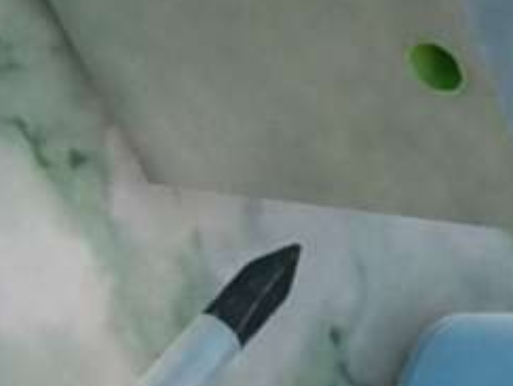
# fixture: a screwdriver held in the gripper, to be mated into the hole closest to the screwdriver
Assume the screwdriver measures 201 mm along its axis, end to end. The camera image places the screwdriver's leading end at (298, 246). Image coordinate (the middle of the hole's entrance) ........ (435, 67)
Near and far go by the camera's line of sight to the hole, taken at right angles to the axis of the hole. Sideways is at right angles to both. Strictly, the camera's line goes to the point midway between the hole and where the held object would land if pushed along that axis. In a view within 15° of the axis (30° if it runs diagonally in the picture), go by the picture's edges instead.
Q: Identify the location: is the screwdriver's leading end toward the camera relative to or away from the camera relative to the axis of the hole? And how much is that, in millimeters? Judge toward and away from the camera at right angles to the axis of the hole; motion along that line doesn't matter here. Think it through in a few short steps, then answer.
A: Leading end at (298, 246), hole at (435, 67)
Gap along the axis ≈ 23.0 mm
Pushed straight in, it lands at (406, 122)
Its miss has a component of 60.5 px away from the camera
Scale that way ≈ 5.37 px/mm
Offset = 60.5 / 5.37 = 11.3 mm
So: 11.3 mm away
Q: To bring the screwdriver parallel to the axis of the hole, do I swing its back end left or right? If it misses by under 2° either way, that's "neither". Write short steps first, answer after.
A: Leading end at (298, 246)
10 mm back along its center line: (245, 304)
If it were straight, that would be at (246, 305)
The difference has a component of 0.9 px left
At about 9.14 px/mm, that's 0.9 / 9.14 = 0.1 mm
Its back end leans asin(0.1 / 10) = 1° that way, so its leading end points right
So: neither
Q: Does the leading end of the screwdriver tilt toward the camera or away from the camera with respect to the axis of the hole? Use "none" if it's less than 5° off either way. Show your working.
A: If it were straight, the screwdriver would be seen about 59° from end-on
It's seen about 58° from end-on
Its back end leans 59 - 58 = 1° toward the camera, so its leading end points away from the camera
So: none
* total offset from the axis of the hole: 11.4 mm
